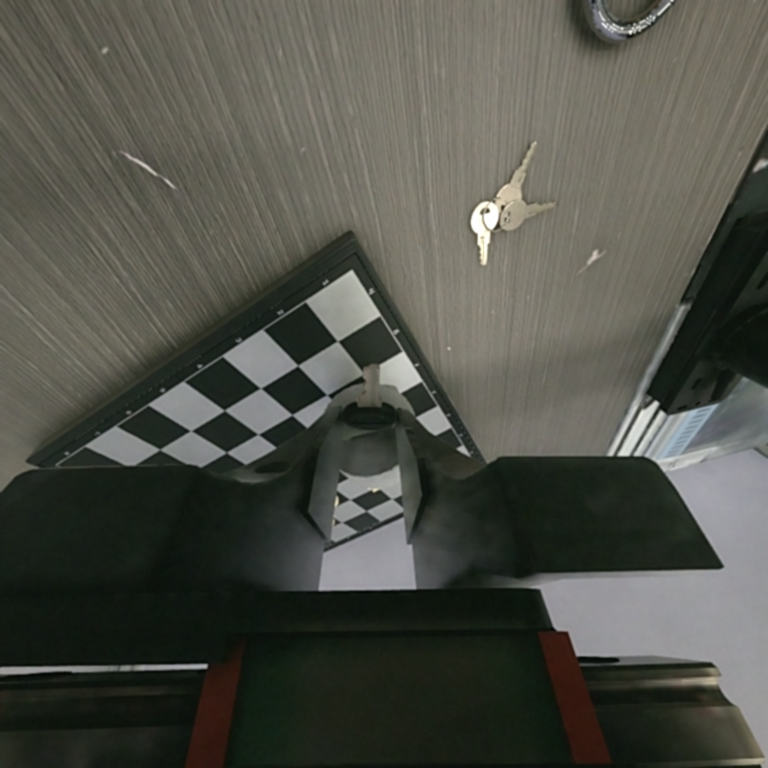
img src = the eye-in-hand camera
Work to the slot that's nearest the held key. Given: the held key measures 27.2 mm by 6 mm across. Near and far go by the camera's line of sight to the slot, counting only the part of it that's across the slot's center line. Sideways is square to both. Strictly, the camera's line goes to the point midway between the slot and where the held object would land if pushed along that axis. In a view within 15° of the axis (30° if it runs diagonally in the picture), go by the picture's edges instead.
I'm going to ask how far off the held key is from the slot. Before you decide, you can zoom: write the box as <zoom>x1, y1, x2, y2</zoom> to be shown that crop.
<zoom>300, 360, 410, 470</zoom>
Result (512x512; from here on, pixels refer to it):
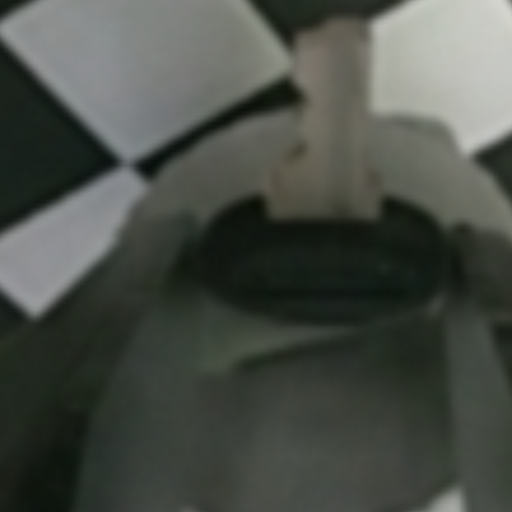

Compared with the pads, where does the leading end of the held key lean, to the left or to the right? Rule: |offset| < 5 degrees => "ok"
ok
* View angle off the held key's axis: 18 degrees
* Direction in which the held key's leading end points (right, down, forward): [-0.05, 0.44, 0.89]
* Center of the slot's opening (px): (311, 309)

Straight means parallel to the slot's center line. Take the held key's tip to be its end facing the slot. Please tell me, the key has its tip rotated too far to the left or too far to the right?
Too far to the left.

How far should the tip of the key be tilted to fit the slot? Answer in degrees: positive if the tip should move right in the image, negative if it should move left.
+7°
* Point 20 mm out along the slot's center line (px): (285, 250)
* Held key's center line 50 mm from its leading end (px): (324, 111)

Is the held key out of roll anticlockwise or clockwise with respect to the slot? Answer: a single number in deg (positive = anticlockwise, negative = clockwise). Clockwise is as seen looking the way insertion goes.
-11

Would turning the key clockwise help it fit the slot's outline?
No.
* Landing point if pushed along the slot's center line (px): (325, 307)
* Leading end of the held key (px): (323, 303)
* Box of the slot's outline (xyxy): [182, 248, 441, 372]
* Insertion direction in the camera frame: [0.08, 0.44, 0.89]
